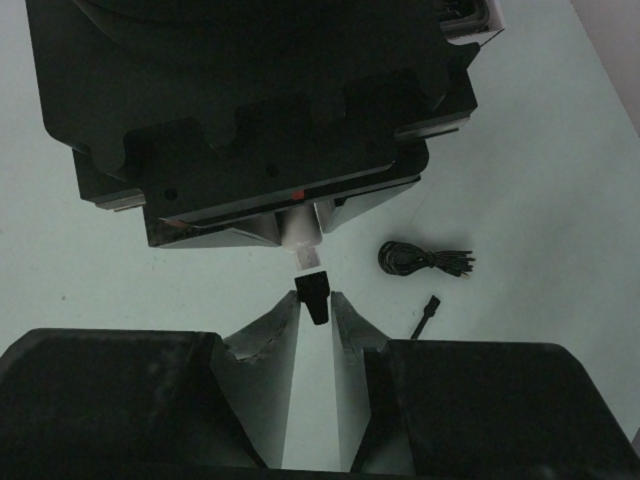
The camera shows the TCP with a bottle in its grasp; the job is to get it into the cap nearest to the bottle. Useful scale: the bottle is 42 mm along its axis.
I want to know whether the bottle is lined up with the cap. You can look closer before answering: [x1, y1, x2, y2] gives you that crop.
[260, 190, 360, 290]
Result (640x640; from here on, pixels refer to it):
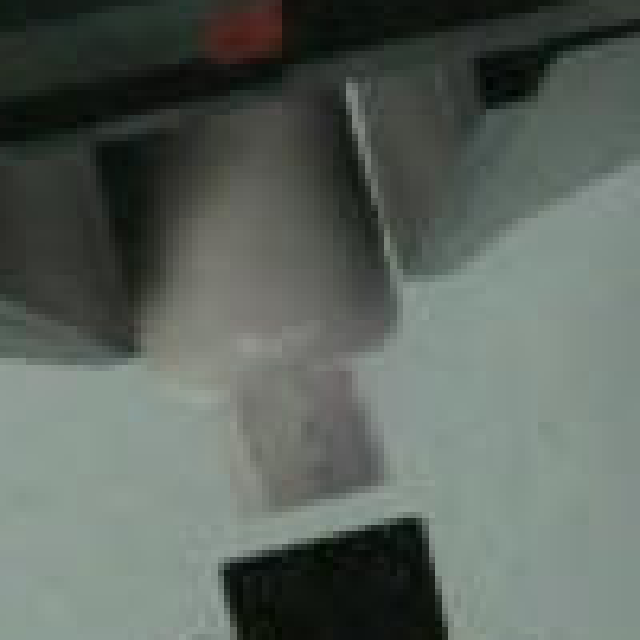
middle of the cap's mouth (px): [319, 539]
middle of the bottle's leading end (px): [317, 503]
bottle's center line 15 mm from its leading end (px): [267, 311]
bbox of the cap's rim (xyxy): [233, 518, 405, 560]
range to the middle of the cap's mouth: 14.3 cm
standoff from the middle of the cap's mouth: 2.7 mm
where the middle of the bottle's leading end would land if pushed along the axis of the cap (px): [325, 537]
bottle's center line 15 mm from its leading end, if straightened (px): [271, 310]
